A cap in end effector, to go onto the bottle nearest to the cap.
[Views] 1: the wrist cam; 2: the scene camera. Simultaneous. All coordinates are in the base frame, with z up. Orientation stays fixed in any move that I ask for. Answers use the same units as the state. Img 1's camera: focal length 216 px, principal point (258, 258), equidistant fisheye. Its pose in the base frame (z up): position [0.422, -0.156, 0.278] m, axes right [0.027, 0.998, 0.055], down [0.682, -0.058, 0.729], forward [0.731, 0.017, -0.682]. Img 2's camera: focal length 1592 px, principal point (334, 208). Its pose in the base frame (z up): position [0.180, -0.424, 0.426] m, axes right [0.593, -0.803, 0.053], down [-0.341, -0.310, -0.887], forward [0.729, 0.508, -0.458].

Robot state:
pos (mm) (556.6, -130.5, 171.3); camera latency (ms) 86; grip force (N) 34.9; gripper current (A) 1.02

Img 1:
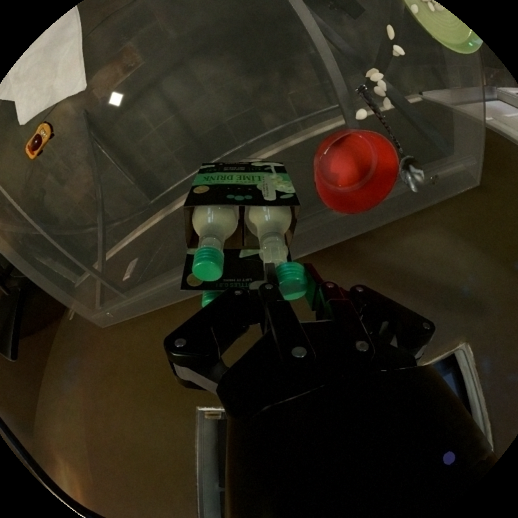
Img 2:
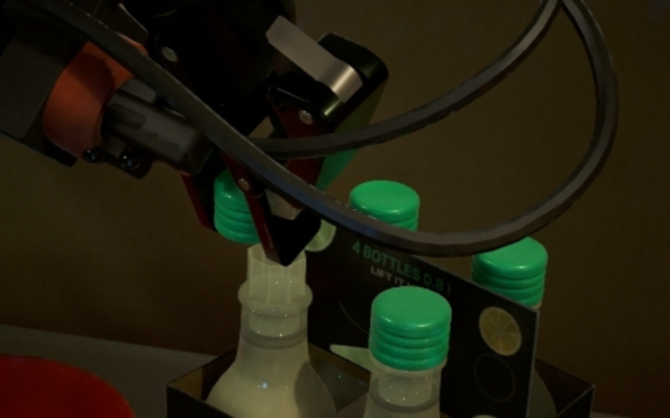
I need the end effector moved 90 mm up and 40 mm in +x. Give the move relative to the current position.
(40.0, 0.0, 90.0)

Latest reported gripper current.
1.02 A
